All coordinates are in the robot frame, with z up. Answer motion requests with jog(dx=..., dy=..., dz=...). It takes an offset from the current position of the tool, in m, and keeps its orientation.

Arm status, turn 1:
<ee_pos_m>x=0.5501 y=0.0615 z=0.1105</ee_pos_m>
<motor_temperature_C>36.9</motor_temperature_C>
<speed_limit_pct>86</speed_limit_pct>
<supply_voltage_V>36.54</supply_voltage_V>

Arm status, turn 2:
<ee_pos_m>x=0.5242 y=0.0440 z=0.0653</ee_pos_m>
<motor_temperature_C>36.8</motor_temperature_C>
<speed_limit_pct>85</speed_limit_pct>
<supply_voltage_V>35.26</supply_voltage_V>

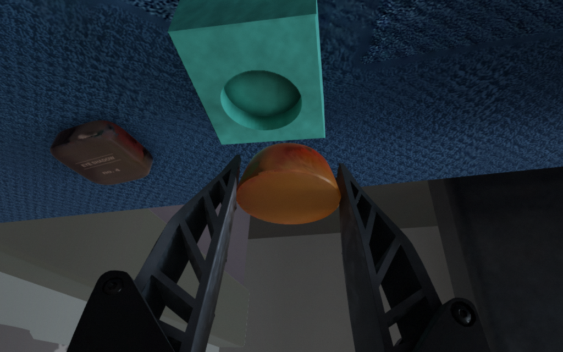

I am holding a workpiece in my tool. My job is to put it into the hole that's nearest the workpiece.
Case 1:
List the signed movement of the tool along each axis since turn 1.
x=-0.0259 y=-0.0175 z=-0.0452

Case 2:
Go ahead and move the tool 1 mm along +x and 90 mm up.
jog(dx=0.0010, dy=0.0000, dz=0.0900)
